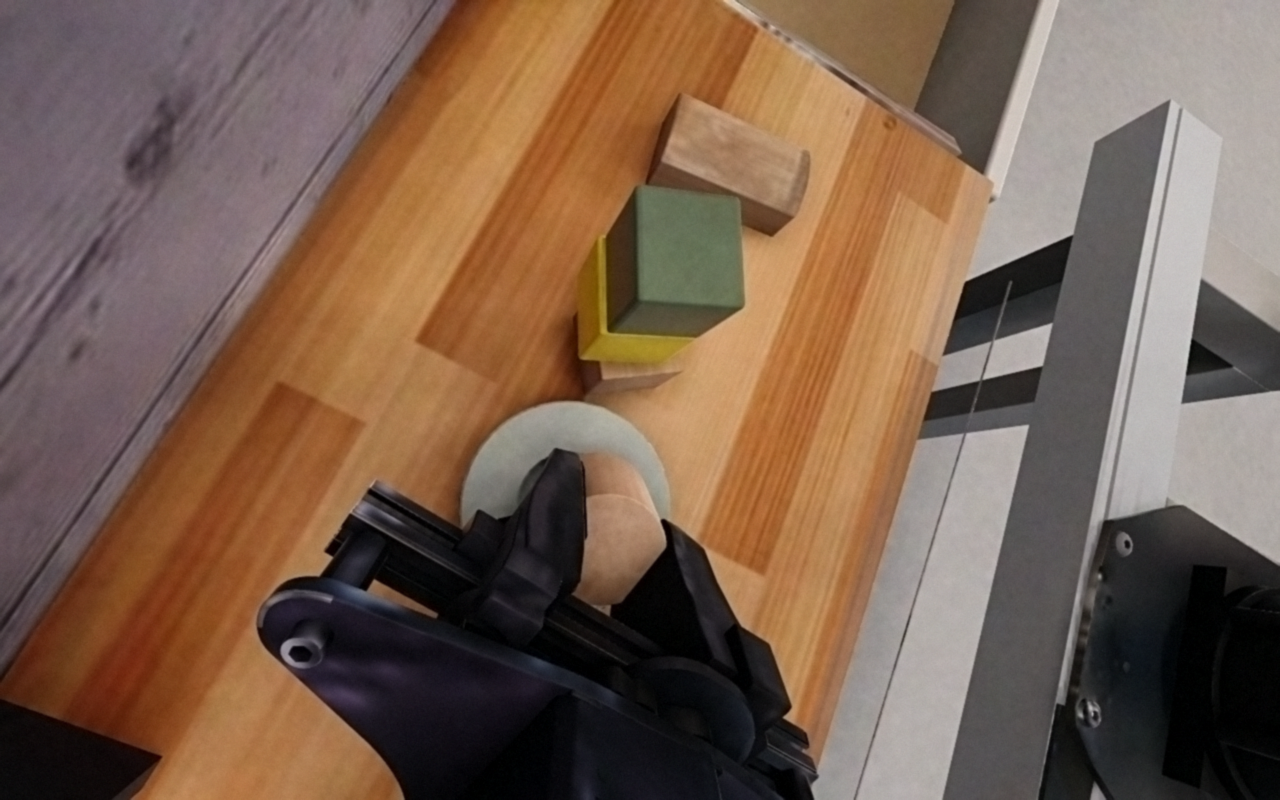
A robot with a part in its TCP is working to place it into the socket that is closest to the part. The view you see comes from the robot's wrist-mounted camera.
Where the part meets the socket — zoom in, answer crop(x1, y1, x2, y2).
crop(450, 390, 710, 650)
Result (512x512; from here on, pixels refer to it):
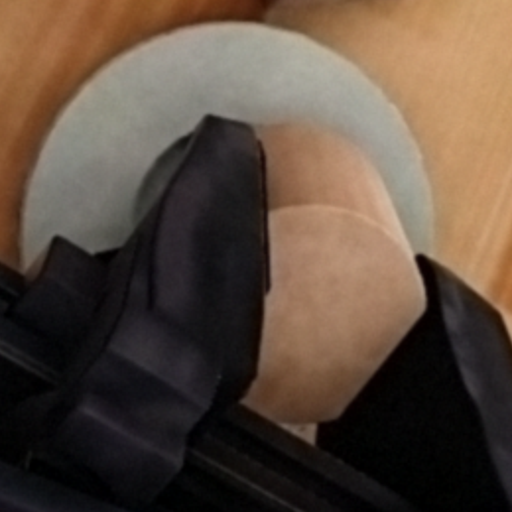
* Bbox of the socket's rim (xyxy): [130, 121, 340, 336]
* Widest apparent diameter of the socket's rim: 216 px
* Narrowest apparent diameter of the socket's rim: 210 px
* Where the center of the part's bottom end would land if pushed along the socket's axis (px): [273, 218]
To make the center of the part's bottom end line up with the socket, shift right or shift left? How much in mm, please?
Left, 5.3 mm
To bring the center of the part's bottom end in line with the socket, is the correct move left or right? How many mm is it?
Left, 5.3 mm
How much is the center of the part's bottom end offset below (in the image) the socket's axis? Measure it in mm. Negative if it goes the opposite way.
-1.3
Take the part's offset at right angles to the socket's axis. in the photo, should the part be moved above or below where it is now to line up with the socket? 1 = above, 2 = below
2
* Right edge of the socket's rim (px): [341, 227]
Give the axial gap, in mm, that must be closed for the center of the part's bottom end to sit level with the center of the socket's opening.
Can't tell exactly from nearly end-on: probably 0 to 16 mm. A look from the side would help.
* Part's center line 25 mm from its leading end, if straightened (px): [336, 216]
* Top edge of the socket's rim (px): [240, 120]
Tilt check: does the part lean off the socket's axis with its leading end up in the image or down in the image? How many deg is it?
Up, 25°
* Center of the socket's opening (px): [238, 227]
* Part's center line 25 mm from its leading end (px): [302, 305]
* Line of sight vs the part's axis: 25°
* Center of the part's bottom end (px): [288, 217]
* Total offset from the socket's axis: 5.4 mm
